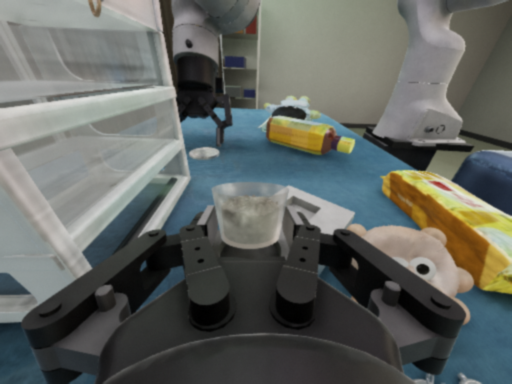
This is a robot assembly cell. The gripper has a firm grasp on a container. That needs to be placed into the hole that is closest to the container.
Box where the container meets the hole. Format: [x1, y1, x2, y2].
[160, 150, 330, 320]
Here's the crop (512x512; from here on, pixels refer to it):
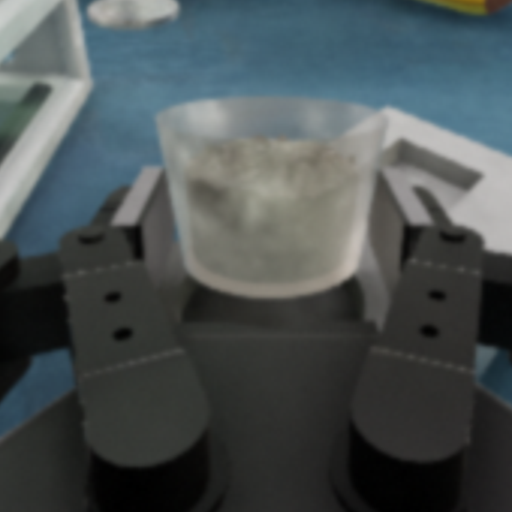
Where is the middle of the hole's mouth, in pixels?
(271, 297)
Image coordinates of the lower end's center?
(271, 259)
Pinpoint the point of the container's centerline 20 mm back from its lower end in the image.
(272, 189)
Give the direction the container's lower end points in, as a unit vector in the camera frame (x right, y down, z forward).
[-0.01, 0.98, 0.21]
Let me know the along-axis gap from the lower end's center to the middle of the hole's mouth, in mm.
8.3
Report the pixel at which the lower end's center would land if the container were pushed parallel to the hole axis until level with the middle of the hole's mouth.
(271, 280)
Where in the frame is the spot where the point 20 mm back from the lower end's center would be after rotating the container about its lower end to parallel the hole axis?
(273, 201)
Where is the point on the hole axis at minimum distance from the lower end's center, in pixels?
(272, 275)
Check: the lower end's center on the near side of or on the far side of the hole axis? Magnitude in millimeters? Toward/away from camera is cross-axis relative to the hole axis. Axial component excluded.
6.2 mm to the far side
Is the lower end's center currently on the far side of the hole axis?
yes
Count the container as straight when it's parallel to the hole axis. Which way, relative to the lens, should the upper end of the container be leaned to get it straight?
Toward the lens
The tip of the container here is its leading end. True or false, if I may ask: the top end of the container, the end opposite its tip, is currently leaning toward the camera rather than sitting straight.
False
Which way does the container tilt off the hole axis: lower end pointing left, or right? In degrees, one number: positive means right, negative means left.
1
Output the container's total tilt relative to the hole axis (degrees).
20
